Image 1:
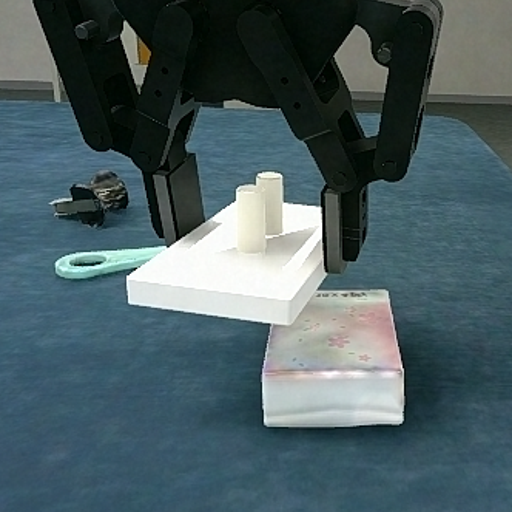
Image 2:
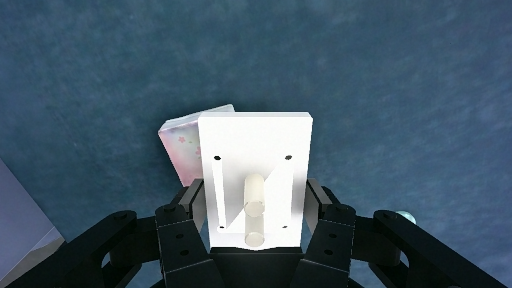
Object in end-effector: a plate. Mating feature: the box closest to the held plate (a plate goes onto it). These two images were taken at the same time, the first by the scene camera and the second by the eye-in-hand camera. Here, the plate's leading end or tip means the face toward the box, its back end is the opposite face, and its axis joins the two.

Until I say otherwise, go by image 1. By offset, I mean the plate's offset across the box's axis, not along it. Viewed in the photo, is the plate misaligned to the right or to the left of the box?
Left
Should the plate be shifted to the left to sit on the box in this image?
No
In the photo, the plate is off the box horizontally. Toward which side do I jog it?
The right side
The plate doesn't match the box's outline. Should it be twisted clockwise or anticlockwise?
anticlockwise
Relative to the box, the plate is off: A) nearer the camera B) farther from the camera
B
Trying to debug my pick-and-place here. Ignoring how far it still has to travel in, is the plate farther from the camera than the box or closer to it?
Farther
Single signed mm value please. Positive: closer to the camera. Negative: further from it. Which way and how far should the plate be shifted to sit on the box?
9.0
